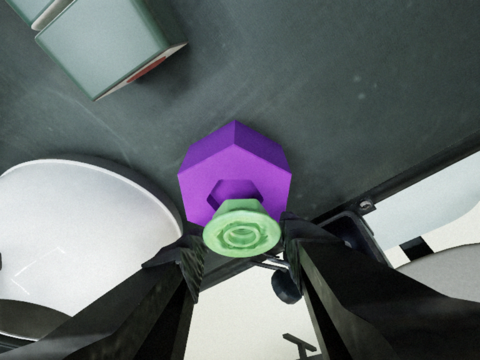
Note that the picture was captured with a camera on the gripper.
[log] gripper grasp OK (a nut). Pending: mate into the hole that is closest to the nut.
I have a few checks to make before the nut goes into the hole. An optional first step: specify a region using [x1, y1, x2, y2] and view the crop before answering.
[200, 150, 310, 260]
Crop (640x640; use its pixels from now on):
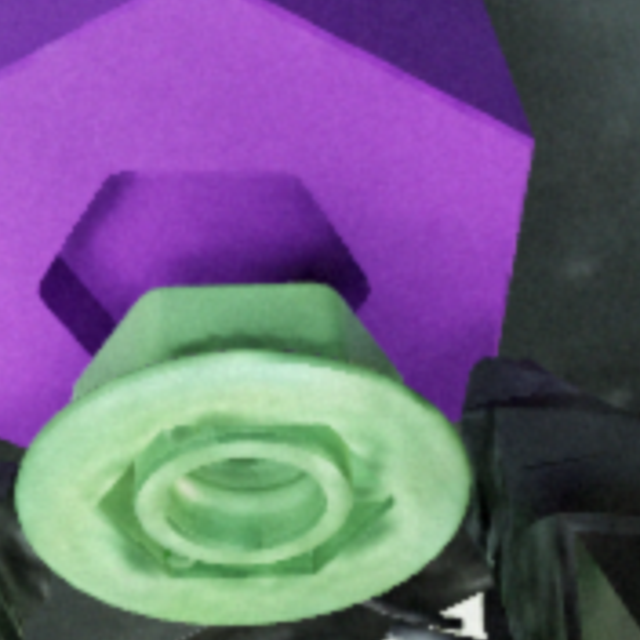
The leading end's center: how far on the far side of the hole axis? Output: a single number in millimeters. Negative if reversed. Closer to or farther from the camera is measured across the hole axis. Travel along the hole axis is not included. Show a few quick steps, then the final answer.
Leading end at (238, 379), hole at (204, 290)
Gap along the axis ≈ 10.3 mm
Pushed straight in, it lands at (237, 297)
Its miss has a component of 6.5 px further from the camera
Scale that way ≈ 8.32 px/mm
Offset = 6.5 / 8.32 = 0.8 mm
Answer: 0.8
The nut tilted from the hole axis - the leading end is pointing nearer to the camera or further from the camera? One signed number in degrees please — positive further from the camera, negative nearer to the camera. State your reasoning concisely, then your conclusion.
Leading end at (238, 379)
10 mm back along its center line: (243, 481)
If it were straight, that would be at (239, 473)
The difference has a component of 8.2 px further from the camera
At about 8.6 px/mm, that's 8.2 / 8.6 = 1.0 mm
Its rear end leans asin(1.0 / 10) = 6° that way, so its leading end points nearer to the camera
Answer: -6
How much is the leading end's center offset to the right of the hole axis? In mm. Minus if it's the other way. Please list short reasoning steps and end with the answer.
Leading end at (238, 379), hole at (204, 290)
Gap along the axis ≈ 10.3 mm
Pushed straight in, it lands at (237, 297)
Its miss has a component of 33.5 px to the right
Scale that way ≈ 11.02 px/mm
Offset = 33.5 / 11.02 = 3.0 mm
Answer: 3.0
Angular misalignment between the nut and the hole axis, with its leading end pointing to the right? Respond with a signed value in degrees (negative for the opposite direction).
-2
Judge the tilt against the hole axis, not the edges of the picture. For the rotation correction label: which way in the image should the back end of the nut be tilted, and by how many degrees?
Left, 2°
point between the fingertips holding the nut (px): (247, 461)
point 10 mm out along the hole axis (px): (202, 369)
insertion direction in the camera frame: [0.00, -0.58, 0.81]
